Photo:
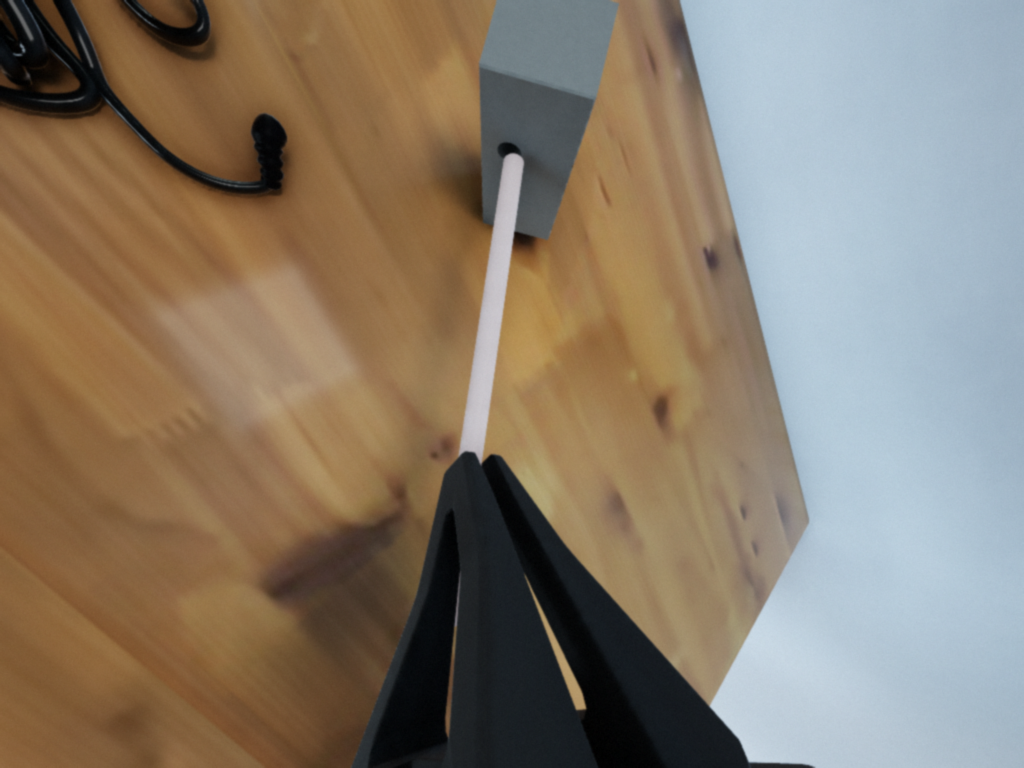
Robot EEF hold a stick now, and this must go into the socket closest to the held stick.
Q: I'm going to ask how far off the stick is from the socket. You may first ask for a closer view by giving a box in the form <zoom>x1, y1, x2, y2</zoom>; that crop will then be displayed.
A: <zoom>460, 110, 570, 220</zoom>
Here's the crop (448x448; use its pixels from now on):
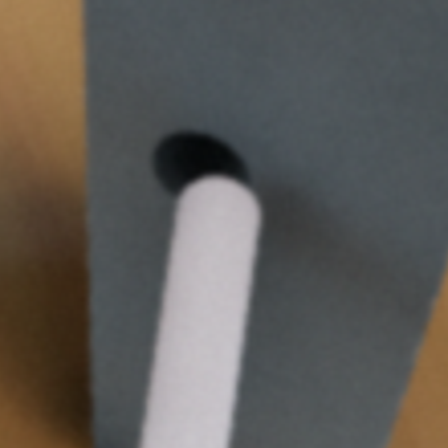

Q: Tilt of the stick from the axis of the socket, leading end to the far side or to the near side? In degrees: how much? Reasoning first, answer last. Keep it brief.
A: If it were straight, the stick would be seen about 53° from end-on
It's seen about 48° from end-on
Its tail end leans 53 - 48 = 5° to the near side, so its leading end points to the far side
Final answer: Far side, 5°

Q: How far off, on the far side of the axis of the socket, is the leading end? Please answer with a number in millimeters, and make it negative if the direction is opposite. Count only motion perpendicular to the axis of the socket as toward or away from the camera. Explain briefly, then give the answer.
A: Leading end at (219, 206), socket at (201, 172)
Gap along the axis ≈ 3.6 mm
Pushed straight in, it lands at (229, 169)
Its miss has a component of 12.6 px to the near side
Scale that way ≈ 8.21 px/mm
Offset = 12.6 / 8.21 = 1.5 mm
Final answer: -1.5

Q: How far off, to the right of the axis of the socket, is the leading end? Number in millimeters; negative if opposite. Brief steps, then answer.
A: Leading end at (219, 206), socket at (201, 172)
Gap along the axis ≈ 3.6 mm
Pushed straight in, it lands at (229, 169)
Its miss has a component of 26.9 px right
Scale that way ≈ 11.57 px/mm
Offset = 26.9 / 11.57 = 2.3 mm
Final answer: 2.3

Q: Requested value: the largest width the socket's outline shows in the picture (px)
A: 102 px

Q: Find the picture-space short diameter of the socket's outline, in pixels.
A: 71 px

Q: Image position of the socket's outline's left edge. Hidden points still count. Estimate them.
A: (152, 154)

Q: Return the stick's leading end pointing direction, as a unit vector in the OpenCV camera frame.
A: [0.13, -0.98, 0.18]
